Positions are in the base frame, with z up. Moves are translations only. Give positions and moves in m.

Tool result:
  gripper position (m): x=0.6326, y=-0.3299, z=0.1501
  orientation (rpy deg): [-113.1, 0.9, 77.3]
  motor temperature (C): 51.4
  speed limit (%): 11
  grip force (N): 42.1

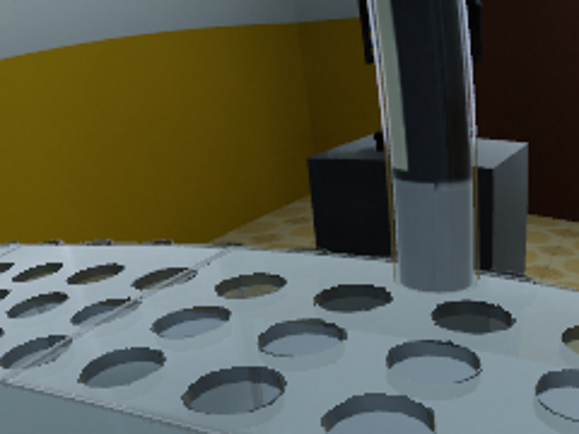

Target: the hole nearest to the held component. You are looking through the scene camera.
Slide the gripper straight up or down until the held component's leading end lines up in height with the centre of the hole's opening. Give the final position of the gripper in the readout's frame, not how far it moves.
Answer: x=0.6326, y=-0.3299, z=0.1389
